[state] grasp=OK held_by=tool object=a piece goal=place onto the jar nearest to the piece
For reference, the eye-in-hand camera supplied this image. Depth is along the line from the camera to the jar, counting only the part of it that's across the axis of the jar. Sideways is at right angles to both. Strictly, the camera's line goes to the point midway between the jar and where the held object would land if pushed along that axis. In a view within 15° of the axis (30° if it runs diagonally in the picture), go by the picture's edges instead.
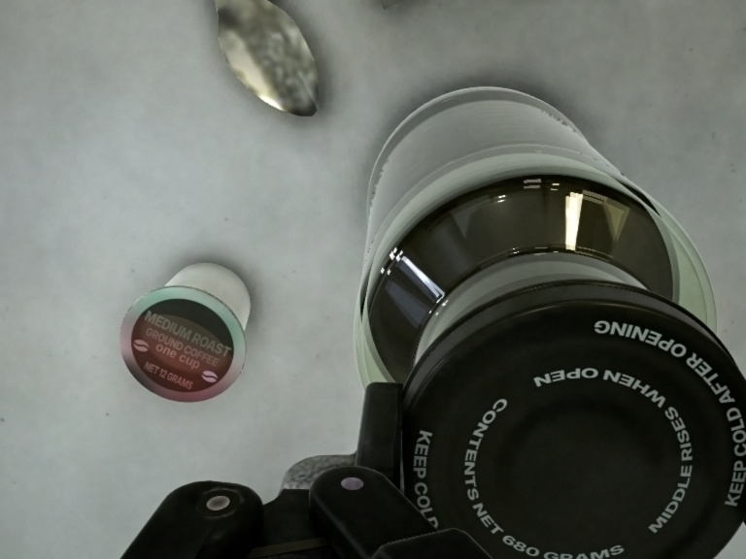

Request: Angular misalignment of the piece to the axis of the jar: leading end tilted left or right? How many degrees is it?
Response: 0°
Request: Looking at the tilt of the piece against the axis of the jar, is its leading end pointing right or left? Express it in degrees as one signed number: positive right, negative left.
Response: 0
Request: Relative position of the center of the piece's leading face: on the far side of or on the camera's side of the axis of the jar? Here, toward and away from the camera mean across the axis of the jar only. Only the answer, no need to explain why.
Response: camera's side
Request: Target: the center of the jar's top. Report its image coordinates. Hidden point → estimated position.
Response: (555, 404)
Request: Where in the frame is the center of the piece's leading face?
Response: (568, 442)
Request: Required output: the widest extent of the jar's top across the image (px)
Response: 283 px
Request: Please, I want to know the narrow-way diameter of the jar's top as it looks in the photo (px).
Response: 244 px
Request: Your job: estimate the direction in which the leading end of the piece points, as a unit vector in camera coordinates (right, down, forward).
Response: [0.04, -0.34, 0.94]
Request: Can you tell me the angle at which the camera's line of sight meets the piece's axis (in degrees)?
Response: 33°
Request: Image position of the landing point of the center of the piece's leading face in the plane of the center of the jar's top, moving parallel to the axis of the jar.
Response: (550, 393)
